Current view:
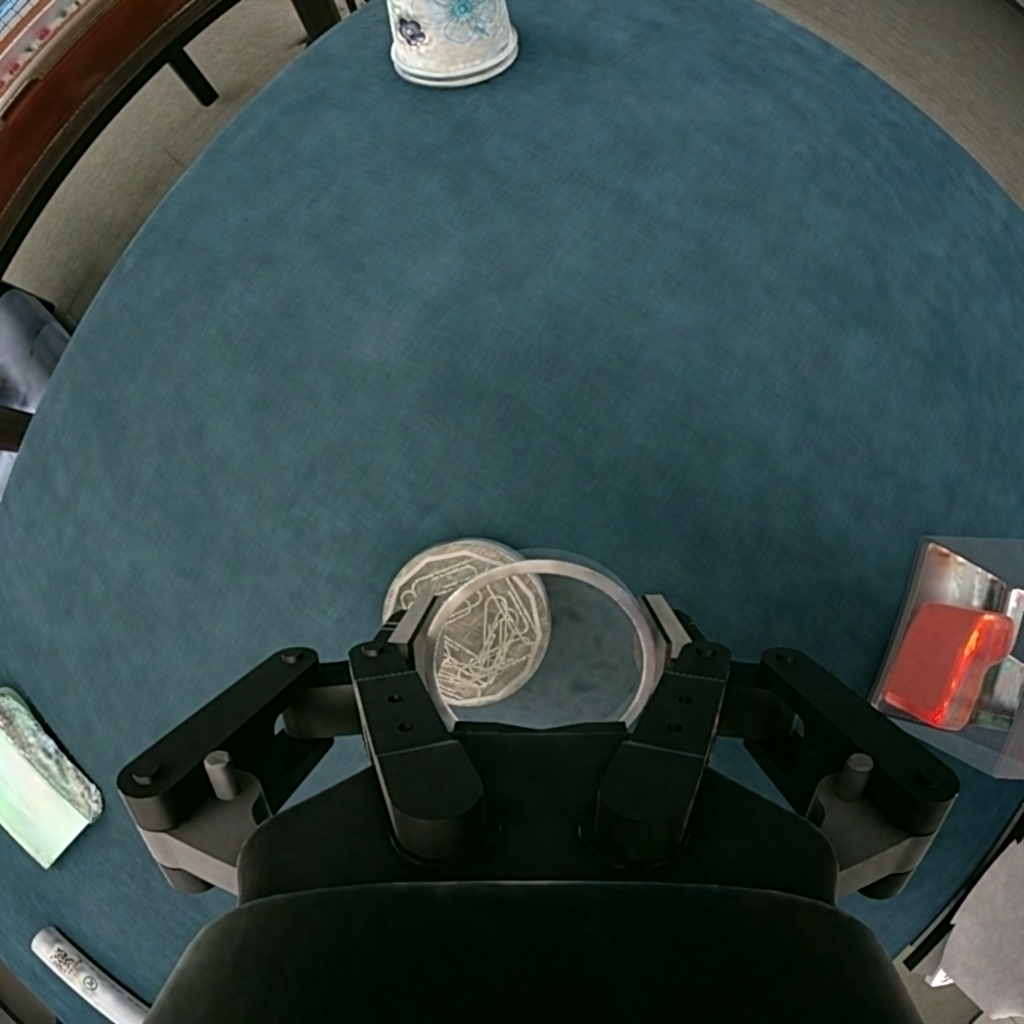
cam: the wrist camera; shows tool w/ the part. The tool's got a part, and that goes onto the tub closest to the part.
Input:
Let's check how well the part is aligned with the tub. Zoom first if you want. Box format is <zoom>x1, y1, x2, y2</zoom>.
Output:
<zoom>320, 390, 870, 940</zoom>
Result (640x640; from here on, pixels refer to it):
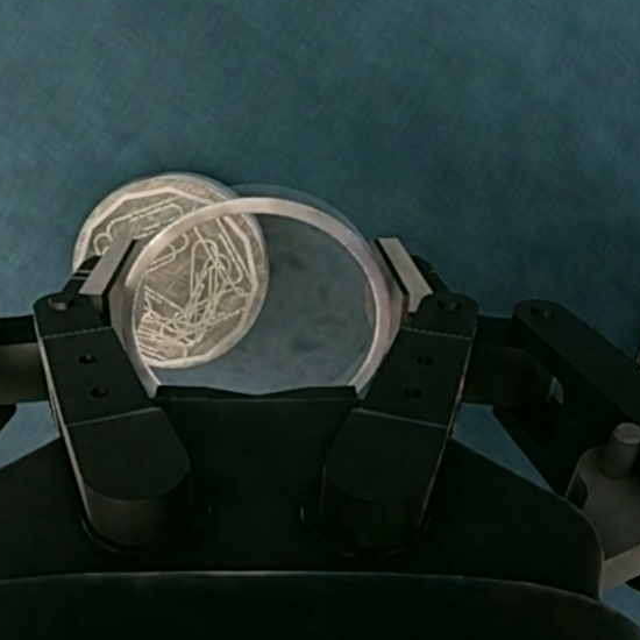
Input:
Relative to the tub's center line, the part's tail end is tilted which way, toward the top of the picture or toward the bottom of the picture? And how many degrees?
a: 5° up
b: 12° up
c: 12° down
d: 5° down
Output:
c
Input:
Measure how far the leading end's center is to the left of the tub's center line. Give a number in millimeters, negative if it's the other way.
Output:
-26
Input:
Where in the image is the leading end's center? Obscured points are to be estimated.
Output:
[255, 305]
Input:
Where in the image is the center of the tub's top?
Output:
[164, 279]
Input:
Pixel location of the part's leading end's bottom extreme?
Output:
[254, 406]
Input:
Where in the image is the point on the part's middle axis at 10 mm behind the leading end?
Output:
[255, 325]
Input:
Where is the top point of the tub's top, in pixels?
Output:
[163, 186]
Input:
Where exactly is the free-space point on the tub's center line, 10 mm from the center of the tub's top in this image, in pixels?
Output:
[159, 286]
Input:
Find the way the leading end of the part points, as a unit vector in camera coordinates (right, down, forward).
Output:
[0.05, -0.19, 0.98]
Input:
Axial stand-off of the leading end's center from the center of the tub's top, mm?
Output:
Hard to tell when looking along the axis: about 21 to 39 mm. A side view would help.
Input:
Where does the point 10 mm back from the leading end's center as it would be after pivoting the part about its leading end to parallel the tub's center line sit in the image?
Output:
[255, 317]
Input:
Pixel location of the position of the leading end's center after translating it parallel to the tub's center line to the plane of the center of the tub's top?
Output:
[255, 279]
